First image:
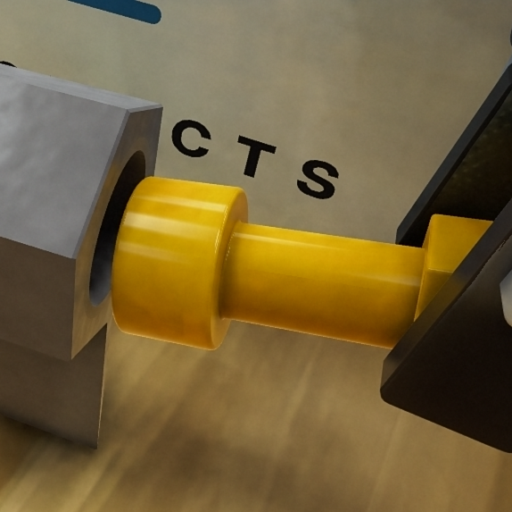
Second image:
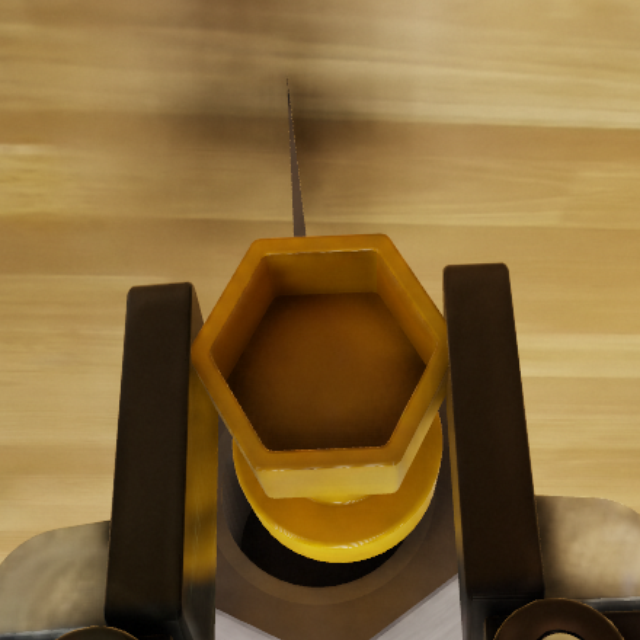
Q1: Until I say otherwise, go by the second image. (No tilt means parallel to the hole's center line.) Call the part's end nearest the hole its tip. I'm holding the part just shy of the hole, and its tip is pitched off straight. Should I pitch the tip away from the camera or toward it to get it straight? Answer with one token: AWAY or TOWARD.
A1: TOWARD
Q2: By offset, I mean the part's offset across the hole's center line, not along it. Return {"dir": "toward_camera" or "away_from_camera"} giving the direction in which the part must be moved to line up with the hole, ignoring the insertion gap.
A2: {"dir": "toward_camera"}
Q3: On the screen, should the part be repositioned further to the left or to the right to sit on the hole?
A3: It should be repositioned further to the left.
